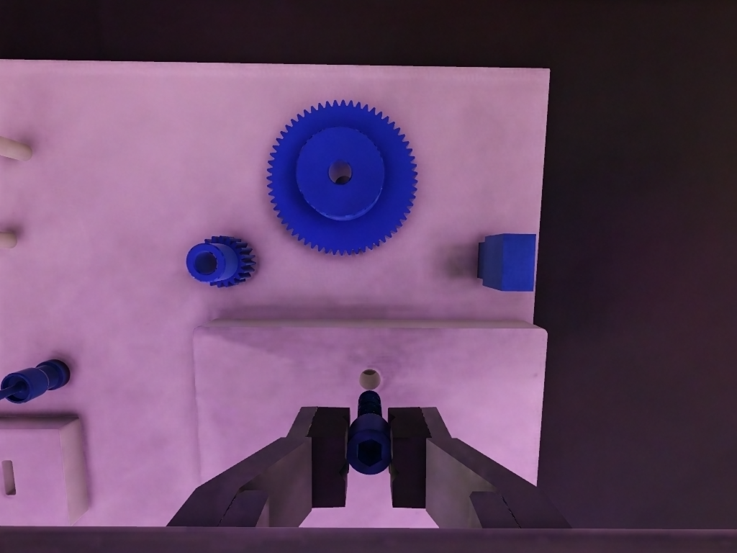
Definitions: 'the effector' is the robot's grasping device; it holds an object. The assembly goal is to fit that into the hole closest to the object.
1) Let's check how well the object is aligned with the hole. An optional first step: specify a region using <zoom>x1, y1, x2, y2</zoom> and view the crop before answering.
<zoom>270, 340, 420, 490</zoom>
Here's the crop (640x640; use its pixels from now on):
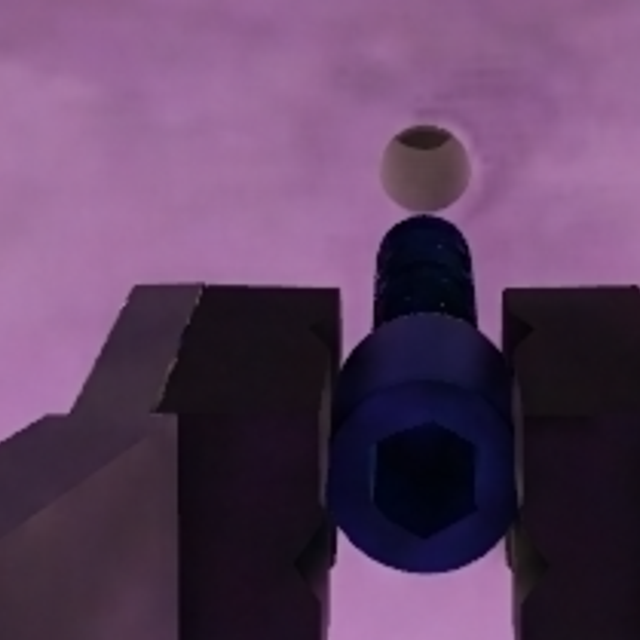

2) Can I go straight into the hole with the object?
Not yet. Tilt the object's tail end 3 degrees to the far side, pivoting on its leading end. Then guide it straight in.

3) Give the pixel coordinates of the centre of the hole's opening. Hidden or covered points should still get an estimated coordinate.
(425, 169)

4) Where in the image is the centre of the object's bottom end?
(423, 257)

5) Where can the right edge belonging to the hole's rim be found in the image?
(470, 167)

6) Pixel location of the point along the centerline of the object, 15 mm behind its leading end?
(422, 361)

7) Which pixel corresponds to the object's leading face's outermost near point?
(422, 210)

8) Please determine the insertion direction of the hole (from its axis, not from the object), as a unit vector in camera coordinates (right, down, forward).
[-0.01, -0.09, 1.00]

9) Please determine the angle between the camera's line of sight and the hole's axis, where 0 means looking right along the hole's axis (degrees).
27 degrees

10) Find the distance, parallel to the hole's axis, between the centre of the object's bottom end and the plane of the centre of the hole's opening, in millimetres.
16 mm

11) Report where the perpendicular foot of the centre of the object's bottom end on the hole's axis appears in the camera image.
(428, 259)

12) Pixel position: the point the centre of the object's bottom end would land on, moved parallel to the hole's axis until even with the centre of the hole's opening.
(421, 167)

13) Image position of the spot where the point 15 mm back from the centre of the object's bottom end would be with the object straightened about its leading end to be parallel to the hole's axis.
(426, 372)
